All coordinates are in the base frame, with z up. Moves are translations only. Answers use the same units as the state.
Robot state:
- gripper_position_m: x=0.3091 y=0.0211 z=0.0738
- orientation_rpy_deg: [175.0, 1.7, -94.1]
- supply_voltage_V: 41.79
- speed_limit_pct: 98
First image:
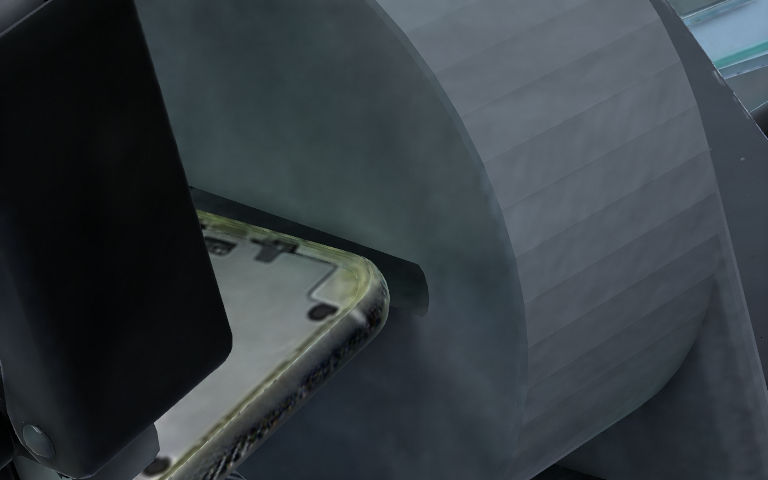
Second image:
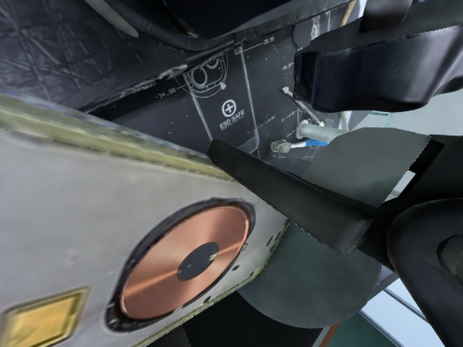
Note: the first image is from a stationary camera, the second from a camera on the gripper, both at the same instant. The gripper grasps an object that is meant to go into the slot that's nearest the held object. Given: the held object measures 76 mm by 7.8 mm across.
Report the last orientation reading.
[175.0, 1.7, -94.1]
